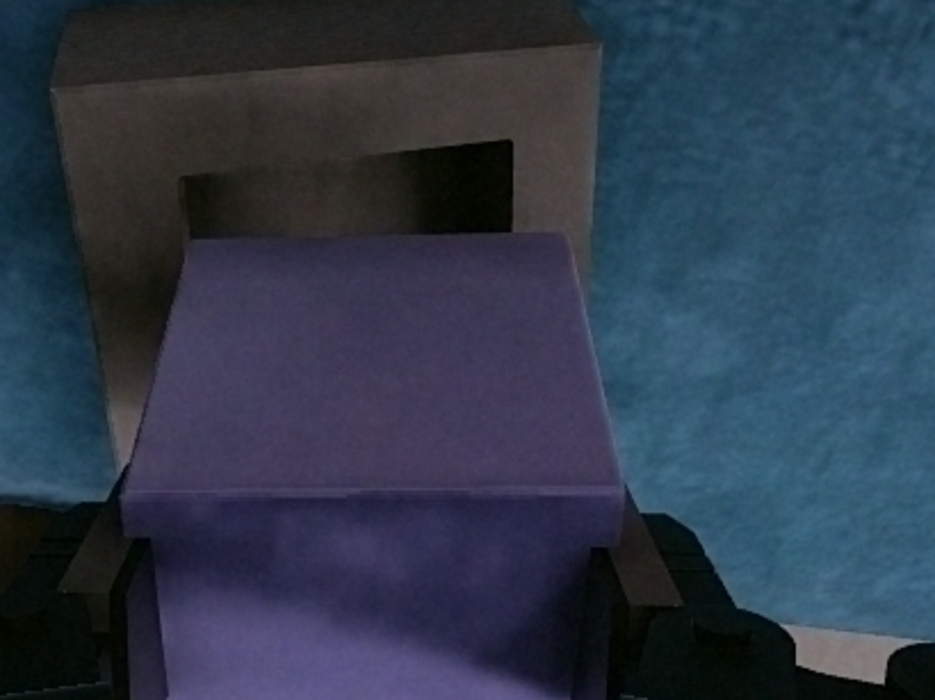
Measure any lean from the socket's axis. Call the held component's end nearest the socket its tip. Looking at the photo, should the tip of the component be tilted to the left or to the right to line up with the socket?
To the left.
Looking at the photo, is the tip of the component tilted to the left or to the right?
To the right.
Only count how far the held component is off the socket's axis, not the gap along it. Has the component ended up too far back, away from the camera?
No
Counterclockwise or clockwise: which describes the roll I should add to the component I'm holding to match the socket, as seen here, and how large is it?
Counterclockwise, 2°.
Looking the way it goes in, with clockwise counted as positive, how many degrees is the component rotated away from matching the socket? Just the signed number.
+2
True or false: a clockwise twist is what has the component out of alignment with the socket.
True
